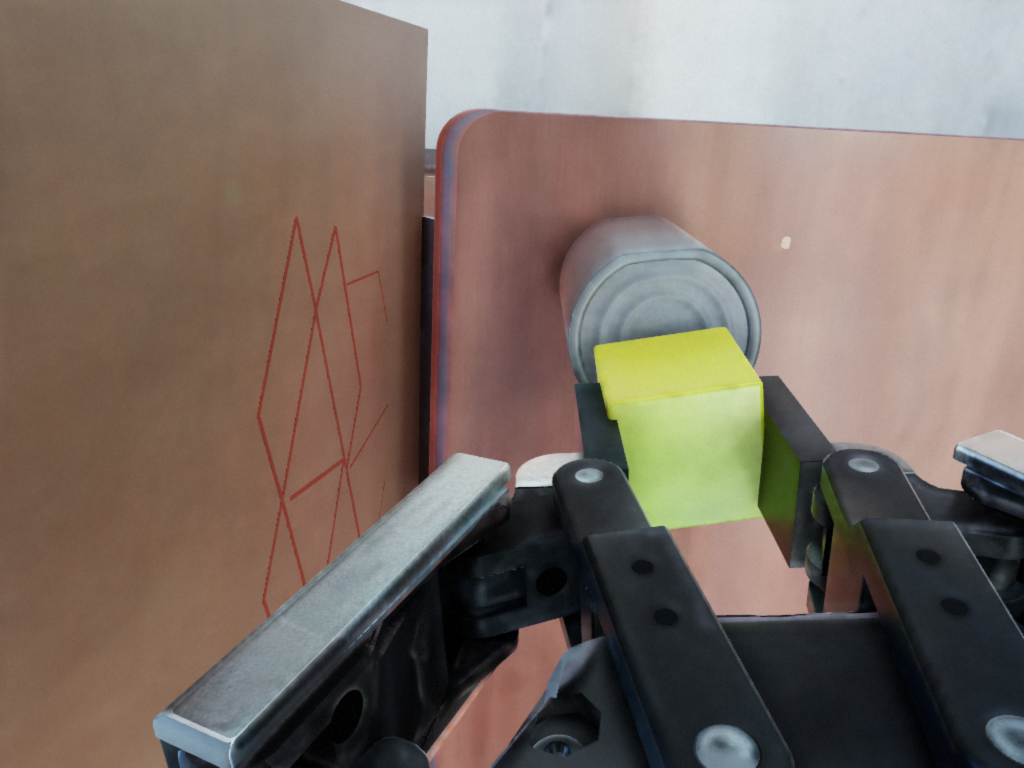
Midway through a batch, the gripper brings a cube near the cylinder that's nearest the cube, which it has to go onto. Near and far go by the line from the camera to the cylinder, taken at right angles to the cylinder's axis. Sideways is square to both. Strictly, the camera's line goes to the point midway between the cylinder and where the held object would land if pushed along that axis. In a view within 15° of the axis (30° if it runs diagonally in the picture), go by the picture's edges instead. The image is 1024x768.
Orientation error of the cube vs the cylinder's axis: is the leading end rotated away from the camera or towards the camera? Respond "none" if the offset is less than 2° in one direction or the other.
Towards
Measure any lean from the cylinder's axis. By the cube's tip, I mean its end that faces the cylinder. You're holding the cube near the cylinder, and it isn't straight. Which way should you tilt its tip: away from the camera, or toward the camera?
away
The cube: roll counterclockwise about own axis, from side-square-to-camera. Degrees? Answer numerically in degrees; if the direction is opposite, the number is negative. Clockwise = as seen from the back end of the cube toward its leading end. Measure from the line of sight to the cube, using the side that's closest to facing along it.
-14
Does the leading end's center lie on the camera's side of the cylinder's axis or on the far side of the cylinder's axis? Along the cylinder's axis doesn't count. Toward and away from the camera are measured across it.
Far side
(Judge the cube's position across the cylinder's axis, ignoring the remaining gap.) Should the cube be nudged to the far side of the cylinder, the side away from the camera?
No
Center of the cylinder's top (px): x=664, y=338
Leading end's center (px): x=664, y=396
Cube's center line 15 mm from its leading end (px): x=676, y=428
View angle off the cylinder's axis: 18°
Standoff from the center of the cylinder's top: 4.8 mm
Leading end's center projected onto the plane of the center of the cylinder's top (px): x=661, y=390
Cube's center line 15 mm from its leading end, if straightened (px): x=676, y=420
